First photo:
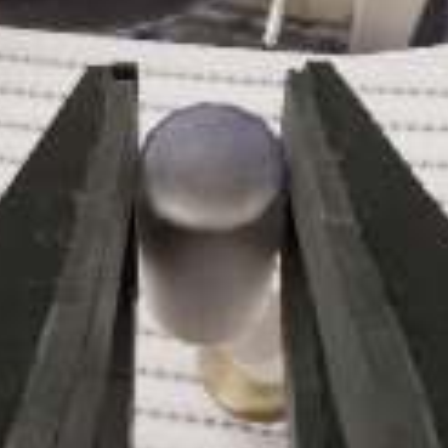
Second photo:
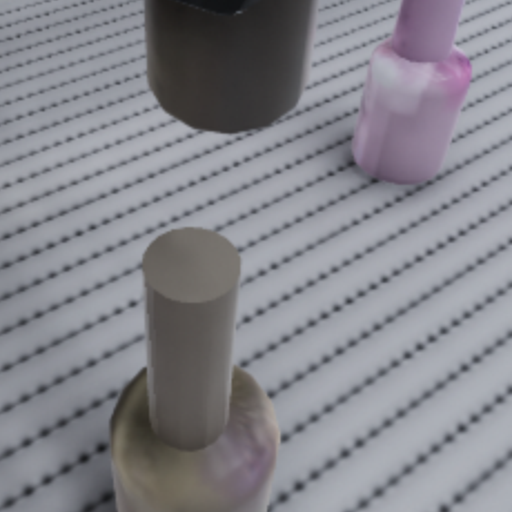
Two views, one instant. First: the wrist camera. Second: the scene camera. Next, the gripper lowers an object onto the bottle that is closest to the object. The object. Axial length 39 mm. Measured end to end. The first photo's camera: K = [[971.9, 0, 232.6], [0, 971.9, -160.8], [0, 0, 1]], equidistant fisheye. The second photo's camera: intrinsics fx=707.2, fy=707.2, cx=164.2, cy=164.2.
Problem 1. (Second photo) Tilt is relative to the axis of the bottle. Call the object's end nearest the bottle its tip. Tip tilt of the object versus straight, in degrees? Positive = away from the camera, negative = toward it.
+11°
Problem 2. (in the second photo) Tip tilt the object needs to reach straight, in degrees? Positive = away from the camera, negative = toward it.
-11°
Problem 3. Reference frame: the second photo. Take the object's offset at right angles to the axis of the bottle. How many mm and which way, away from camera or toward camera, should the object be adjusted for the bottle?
1.9 mm toward the camera.
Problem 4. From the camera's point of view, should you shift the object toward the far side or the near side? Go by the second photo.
The near side
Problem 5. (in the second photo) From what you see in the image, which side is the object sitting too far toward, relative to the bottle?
The right
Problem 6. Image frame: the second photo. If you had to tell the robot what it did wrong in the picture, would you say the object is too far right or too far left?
I'd say it's too far right.
